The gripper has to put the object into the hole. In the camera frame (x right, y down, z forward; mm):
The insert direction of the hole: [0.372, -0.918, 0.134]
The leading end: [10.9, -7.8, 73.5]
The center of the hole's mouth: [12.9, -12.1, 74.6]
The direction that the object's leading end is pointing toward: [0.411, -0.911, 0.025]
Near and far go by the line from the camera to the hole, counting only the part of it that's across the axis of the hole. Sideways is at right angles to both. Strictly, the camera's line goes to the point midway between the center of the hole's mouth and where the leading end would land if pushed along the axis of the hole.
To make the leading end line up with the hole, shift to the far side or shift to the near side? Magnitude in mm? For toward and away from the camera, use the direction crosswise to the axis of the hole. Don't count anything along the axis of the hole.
Far side, 0.5 mm
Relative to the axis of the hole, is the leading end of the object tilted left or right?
Right
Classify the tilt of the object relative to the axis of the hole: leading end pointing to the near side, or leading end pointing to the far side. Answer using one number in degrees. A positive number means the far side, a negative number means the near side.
-6
